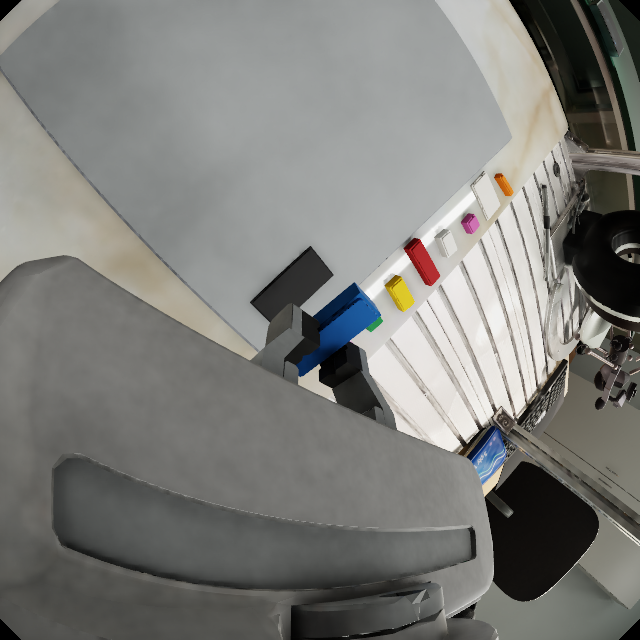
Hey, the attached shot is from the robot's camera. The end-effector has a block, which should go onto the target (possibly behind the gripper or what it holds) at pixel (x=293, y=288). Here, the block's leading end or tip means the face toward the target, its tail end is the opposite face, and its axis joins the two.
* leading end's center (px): (324, 326)
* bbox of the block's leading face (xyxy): [275, 281, 375, 364]
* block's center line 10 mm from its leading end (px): (328, 339)
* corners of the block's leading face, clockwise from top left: (275, 347), (354, 281), (375, 304), (298, 364)
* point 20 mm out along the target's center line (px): (302, 295)
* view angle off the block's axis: 36°
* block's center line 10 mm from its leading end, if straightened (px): (333, 334)
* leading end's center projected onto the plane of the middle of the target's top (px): (274, 280)
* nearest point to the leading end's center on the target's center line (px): (353, 336)

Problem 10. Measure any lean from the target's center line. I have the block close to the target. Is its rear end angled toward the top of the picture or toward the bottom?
Bottom

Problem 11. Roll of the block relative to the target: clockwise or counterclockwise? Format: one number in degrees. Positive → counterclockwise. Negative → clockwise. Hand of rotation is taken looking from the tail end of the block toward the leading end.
6

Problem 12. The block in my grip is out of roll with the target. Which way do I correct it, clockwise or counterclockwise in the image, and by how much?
Clockwise, by 6°.

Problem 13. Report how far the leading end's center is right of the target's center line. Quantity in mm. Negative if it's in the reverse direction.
-15.5

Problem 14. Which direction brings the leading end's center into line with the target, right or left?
right

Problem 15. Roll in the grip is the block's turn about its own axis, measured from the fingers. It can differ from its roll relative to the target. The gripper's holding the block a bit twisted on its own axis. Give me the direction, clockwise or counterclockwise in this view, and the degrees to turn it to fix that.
Counterclockwise, 8°

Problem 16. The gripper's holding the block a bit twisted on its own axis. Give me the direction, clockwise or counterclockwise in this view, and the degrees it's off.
Clockwise, 8°

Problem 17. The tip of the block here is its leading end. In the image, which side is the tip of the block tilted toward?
Right

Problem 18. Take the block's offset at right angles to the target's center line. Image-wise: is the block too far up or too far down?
Too far up

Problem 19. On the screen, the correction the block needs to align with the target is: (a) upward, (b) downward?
(b) downward
